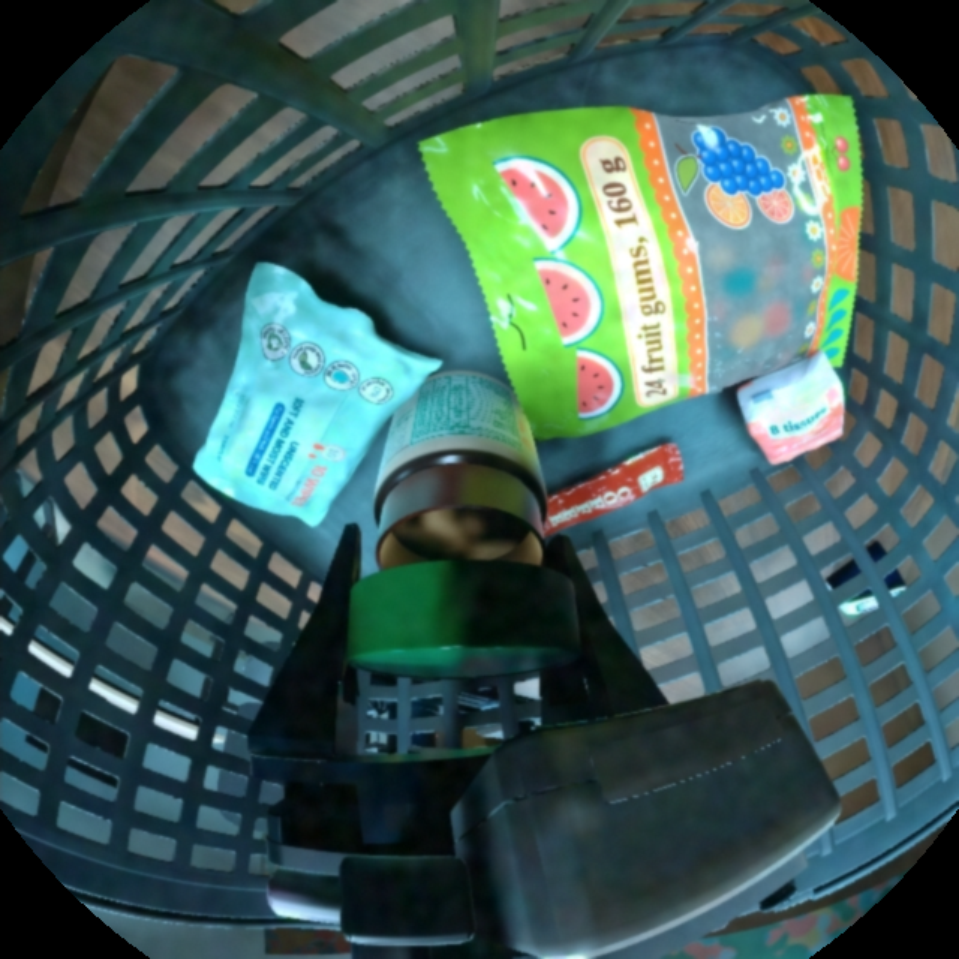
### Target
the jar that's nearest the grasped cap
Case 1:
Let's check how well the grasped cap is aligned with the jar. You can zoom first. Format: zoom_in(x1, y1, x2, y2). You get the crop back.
zoom_in(320, 430, 650, 760)
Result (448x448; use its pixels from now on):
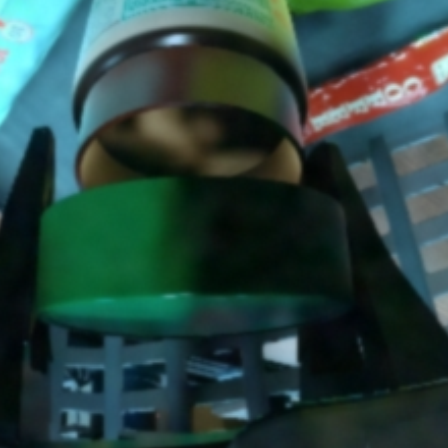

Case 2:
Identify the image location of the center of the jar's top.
[190, 181]

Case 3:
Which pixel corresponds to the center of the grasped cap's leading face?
[192, 233]

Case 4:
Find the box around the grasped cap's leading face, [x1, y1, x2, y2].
[40, 174, 343, 267]

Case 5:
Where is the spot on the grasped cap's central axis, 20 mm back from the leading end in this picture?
[195, 321]

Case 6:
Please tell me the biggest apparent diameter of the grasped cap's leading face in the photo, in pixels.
302 px

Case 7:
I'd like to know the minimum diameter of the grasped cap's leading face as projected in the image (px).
92 px

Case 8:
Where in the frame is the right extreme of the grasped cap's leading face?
[339, 224]

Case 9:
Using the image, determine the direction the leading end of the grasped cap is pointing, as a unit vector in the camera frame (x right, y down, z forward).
[-0.05, -0.83, 0.56]

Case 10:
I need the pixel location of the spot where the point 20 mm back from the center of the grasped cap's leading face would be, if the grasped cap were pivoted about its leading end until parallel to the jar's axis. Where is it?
[194, 316]

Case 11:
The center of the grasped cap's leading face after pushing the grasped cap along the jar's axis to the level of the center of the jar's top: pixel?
[191, 166]

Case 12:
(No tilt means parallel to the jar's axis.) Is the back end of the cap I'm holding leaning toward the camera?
No.

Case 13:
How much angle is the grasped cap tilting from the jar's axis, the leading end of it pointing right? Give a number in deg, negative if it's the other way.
-1

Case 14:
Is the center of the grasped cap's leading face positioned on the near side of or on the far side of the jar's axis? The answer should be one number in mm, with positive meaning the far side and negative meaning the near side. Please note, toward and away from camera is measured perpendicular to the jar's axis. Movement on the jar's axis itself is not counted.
-6.3

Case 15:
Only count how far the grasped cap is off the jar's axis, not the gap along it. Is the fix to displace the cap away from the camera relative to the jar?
Yes
